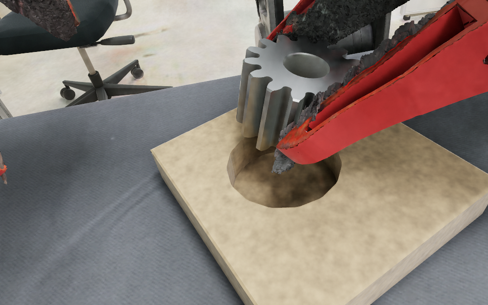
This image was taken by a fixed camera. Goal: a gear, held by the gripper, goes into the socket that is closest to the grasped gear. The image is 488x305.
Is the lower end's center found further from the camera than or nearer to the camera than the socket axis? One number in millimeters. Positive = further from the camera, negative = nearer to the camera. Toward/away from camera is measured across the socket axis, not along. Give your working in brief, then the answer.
Lower end at [291, 122], socket at [282, 161]
Gap along the axis ≈ 8.8 mm
Pushed straight in, it lands at [291, 139]
Its miss has a component of 21.8 px further from the camera
Scale that way ≈ 1.81 px/mm
Offset = 21.8 / 1.81 = 12.0 mm
Final answer: 12.0

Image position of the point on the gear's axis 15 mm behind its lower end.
[299, 90]

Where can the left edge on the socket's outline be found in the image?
[226, 164]

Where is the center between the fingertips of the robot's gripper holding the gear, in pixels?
[273, 110]

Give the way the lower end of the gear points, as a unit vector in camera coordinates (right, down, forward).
[-0.10, 0.70, 0.71]

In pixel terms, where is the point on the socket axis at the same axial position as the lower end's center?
[281, 145]
